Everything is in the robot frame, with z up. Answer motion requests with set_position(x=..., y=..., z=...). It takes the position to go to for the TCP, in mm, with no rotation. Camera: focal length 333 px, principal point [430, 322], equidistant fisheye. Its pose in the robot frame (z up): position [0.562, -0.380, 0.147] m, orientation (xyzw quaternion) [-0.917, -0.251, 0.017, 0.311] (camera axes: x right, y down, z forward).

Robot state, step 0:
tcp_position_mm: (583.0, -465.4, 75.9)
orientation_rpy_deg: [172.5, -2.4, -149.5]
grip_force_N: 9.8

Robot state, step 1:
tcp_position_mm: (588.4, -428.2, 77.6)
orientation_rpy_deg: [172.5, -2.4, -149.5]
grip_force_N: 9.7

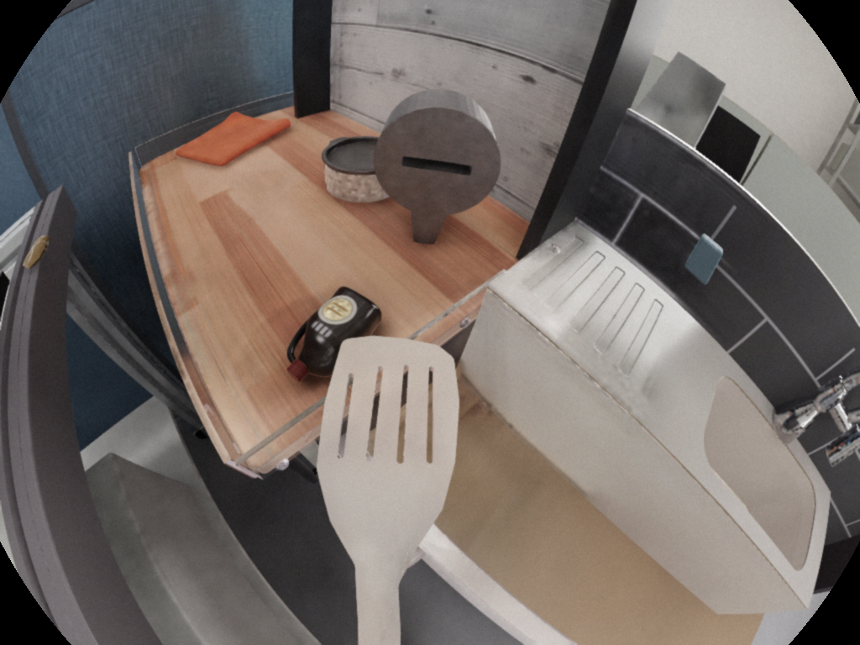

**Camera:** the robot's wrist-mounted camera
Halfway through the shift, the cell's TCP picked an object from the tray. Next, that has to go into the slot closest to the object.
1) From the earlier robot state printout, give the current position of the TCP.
(588.4, -428.2, 77.6)
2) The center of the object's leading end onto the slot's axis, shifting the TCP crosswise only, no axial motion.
set_position(x=596.3, y=-424.4, z=78.0)
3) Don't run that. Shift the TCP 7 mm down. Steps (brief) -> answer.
Now at (588.4, -428.2, 77.6)
Move by (0.0, 0.0, -7.0)
x: 588.4 + 0.0 = 588.4
y: -428.2 + 0.0 = -428.2
z: 77.6 - 7.0 = 70.6
So: set_position(x=588.4, y=-428.2, z=70.6)
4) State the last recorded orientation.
[172.5, -2.4, -149.5]
